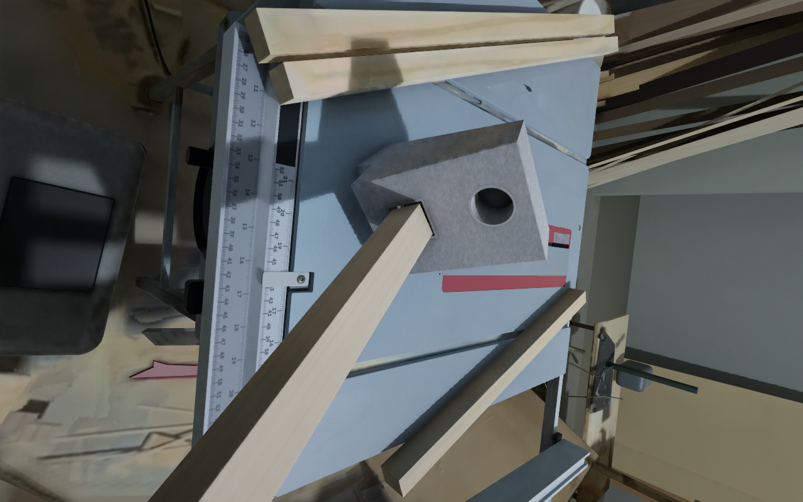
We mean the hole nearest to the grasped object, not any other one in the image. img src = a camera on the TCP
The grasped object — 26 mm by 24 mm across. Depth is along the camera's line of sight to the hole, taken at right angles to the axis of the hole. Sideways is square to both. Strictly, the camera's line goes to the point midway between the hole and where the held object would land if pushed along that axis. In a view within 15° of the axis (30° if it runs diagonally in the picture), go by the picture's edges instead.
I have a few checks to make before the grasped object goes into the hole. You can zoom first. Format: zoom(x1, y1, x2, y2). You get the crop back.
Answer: zoom(310, 170, 470, 330)
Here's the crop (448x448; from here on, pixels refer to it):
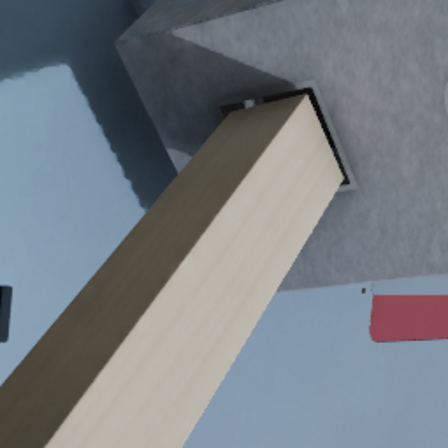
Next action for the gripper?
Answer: Tilt the grasped object's rear end 2 degrees right, pivoting on its leading end. Turn it 2 degrees clockwise, as seen from its rear end. Shift the grasped object 2.1 mm farther from the camera. Then guide it straight in.
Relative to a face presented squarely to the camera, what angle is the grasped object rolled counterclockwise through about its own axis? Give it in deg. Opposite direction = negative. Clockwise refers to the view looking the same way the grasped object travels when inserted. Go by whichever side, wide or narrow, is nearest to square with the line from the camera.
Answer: -36
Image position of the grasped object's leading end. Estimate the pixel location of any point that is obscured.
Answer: [287, 144]
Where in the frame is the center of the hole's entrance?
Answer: [284, 145]
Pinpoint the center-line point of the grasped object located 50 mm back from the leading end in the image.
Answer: [209, 253]
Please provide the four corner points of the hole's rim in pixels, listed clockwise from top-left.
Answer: [219, 106], [311, 86], [350, 184], [260, 198]
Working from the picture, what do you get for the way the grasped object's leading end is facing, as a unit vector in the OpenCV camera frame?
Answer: [0.38, -0.56, 0.74]
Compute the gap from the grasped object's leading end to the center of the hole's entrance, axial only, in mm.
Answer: 2.1 mm
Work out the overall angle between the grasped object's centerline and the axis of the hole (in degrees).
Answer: 2 degrees
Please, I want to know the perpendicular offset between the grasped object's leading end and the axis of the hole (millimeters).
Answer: 2.1 mm
